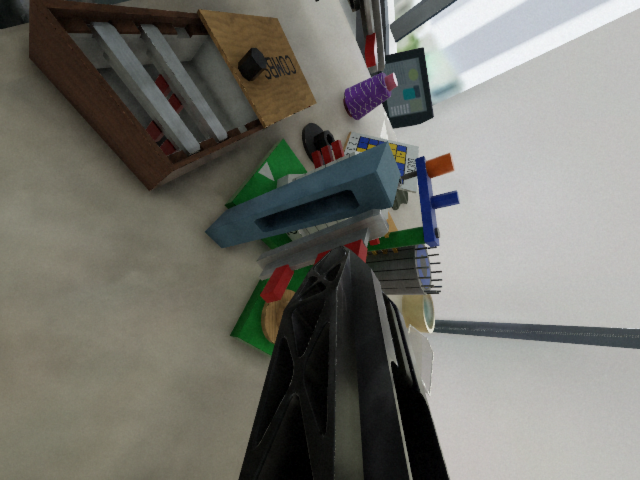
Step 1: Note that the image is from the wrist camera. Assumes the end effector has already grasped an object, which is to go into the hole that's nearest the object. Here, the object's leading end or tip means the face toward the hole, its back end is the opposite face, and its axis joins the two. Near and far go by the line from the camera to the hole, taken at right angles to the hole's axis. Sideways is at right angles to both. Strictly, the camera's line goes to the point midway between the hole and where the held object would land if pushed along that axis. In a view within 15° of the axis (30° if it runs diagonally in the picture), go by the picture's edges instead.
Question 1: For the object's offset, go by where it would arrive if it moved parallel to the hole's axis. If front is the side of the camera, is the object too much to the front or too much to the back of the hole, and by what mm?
Too much to the front, 8.9 mm.
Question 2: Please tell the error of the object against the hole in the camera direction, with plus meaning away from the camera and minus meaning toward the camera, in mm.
-8.9 mm
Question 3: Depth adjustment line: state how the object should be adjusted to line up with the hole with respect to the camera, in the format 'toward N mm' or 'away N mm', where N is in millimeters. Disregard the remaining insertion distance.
away 8.9 mm
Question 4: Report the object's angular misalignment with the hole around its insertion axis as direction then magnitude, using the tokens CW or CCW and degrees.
CCW 3
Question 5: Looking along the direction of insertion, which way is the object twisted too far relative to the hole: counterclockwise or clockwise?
counterclockwise
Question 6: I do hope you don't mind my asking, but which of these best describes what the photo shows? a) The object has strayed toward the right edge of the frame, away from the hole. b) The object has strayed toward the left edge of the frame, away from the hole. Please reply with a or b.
a
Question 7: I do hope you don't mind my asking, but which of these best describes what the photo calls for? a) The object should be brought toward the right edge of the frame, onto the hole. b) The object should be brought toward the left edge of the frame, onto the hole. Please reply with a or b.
b
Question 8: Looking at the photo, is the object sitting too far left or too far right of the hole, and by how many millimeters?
Too far right, 16.7 mm
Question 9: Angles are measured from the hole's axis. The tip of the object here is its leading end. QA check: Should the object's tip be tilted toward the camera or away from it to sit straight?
The tip should be tilted 12° toward the camera.
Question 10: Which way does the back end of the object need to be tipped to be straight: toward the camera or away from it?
The back end needs to be tipped away from the camera.
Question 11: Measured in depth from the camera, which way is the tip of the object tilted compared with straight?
Away from the camera
